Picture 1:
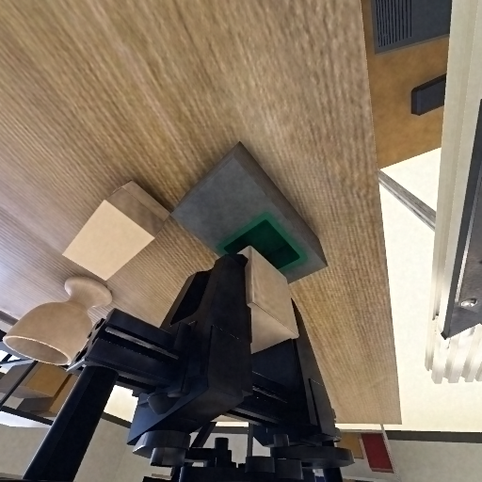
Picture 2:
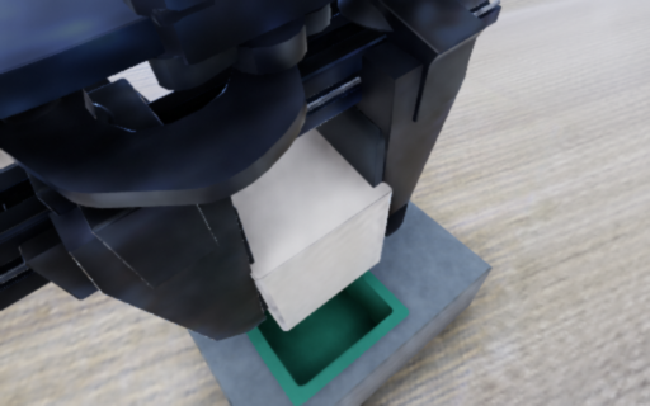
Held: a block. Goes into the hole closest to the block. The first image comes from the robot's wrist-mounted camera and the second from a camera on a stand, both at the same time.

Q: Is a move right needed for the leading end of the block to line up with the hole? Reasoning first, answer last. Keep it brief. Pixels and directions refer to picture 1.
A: Leading end at (247, 276), hole at (261, 252)
Gap along the axis ≈ 14.8 mm
Pushed straight in, it lands at (249, 256)
Its miss has a component of 12.3 px left
Scale that way ≈ 1.79 px/mm
Offset = 12.3 / 1.79 = 6.9 mm
Answer: yes
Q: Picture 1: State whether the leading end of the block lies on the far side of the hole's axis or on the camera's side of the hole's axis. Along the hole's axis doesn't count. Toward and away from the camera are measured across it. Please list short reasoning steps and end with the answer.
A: Picture 1: leading end at (247, 276), hole at (261, 252)
Picture 2: leading end at (300, 253), hole at (314, 304)
Let g be the gap along the axis, d the offset away from picture 1's camera, and s the offset to the right in picture 1
s ≈ -6.9 mm
In picture 1 it looks 12.2 mm out along the axis: 0.65 g + 0.76 d + 0.04 s = 12.2
In picture 2 it looks -2.3 mm across the axis (right is positive): -0.98 d - 0.19 s = -2.3
Solving: g = 14.9 mm, d = 3.7 mm
Answer: far side
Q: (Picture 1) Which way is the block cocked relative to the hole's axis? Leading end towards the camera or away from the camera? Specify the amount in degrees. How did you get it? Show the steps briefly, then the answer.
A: Leading end at (247, 276)
10 mm back along its center line: (247, 292)
If it were straight, that would be at (245, 291)
The difference has a component of 0.0 px away from the camera
At about 1.35 px/mm, that's 0.0 / 1.35 = 0.0 mm
Its tail end leans asin(0.0 / 10) = 0° that way
Answer: 0°
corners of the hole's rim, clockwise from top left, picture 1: (222, 248), (265, 218), (301, 257), (258, 279)
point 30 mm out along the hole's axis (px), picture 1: (260, 297)
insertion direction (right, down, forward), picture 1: [0.10, -0.61, 0.79]
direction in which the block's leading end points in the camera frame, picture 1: [0.01, -0.61, 0.79]
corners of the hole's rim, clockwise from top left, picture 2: (236, 297), (325, 238), (394, 311), (299, 389)
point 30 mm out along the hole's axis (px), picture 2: (308, 242)
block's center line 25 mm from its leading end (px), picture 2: (289, 196)
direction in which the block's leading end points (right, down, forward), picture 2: [0.03, 0.57, 0.82]
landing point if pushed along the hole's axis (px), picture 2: (303, 281)
